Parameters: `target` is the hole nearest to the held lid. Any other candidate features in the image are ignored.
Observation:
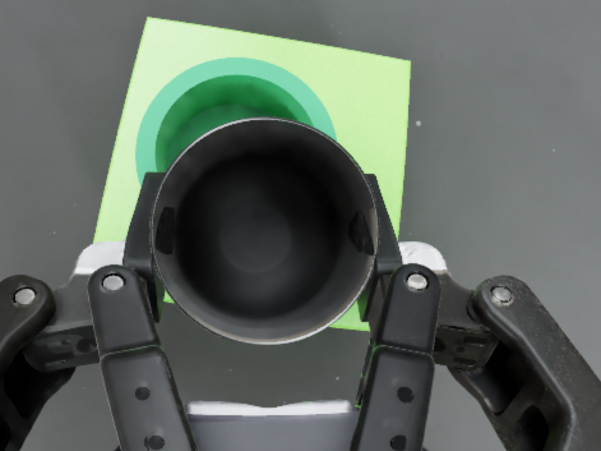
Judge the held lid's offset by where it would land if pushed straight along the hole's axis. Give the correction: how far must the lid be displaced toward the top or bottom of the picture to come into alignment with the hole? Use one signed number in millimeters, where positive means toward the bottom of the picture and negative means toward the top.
-29.7 mm
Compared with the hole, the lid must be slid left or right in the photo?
Left
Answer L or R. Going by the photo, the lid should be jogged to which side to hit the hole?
L
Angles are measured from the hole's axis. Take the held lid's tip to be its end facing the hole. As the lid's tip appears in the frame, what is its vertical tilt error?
Tip tilted up
